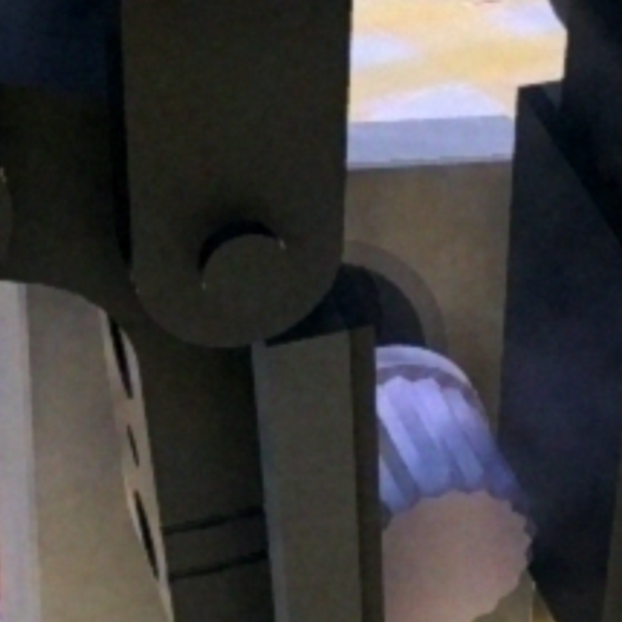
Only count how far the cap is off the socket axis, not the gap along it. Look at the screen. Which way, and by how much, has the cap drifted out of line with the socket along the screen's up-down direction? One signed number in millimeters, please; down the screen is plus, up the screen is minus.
+2.6 mm
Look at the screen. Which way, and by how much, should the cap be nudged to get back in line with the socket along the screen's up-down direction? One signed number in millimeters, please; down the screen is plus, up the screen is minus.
-2.6 mm
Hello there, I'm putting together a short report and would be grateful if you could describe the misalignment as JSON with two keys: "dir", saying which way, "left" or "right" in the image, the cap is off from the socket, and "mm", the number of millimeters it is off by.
{"dir": "right", "mm": 0.9}
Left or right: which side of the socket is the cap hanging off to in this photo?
right
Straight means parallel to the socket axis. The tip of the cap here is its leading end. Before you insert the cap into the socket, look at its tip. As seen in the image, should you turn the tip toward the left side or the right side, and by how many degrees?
The left side, 3.5 degrees
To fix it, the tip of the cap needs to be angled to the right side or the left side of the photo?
It needs to be angled to the left side.
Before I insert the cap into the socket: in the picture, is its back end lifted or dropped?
Dropped
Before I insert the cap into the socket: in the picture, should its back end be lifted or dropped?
Lifted
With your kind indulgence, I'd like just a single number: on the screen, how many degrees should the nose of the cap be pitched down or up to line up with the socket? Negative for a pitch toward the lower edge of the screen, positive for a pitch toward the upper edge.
-13.5°
